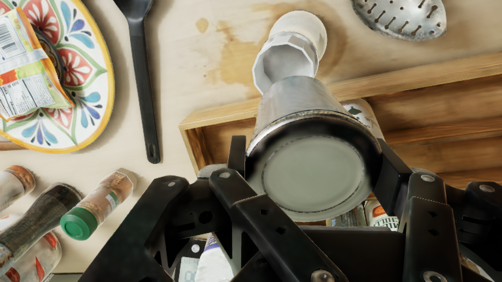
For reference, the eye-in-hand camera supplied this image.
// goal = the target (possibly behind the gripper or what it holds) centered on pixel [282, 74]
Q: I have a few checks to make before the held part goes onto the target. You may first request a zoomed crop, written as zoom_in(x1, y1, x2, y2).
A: zoom_in(190, 0, 430, 240)
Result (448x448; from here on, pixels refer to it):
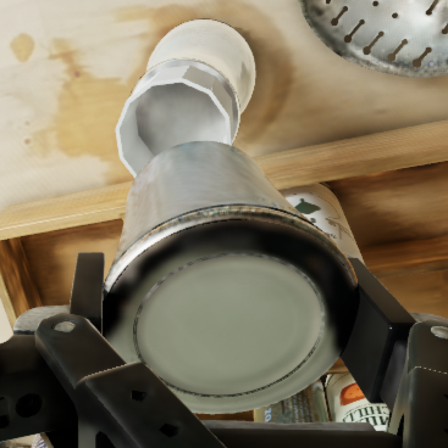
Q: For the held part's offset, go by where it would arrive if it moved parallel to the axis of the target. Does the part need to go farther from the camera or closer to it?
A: Closer to the camera, by 13 mm.
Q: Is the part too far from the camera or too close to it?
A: Too far from the camera, by 13 mm.
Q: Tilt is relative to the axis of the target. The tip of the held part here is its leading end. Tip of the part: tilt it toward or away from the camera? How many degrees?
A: Away, 6°
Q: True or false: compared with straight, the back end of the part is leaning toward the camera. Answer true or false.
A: false
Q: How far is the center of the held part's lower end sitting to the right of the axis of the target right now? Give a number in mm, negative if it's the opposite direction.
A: 16
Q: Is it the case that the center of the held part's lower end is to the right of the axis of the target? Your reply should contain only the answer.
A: yes
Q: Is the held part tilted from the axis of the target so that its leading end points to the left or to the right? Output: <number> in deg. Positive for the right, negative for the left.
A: -13
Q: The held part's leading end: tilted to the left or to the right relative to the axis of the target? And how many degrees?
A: left, 13°
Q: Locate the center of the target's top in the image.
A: x=172, y=138
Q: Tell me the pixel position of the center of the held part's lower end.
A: x=197, y=207
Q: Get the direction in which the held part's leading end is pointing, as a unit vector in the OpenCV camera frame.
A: [0.00, -0.57, 0.82]
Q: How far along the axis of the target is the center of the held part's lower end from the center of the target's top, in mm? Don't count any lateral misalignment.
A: Can't tell exactly when looking along the axis: roughly 14 to 37 mm. A side view would settle it.
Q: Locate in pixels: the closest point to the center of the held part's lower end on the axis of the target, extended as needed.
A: x=164, y=155
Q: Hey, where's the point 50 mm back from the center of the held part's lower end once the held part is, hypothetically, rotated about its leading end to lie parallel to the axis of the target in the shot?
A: x=183, y=273
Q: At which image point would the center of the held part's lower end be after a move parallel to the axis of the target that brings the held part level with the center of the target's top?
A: x=202, y=185
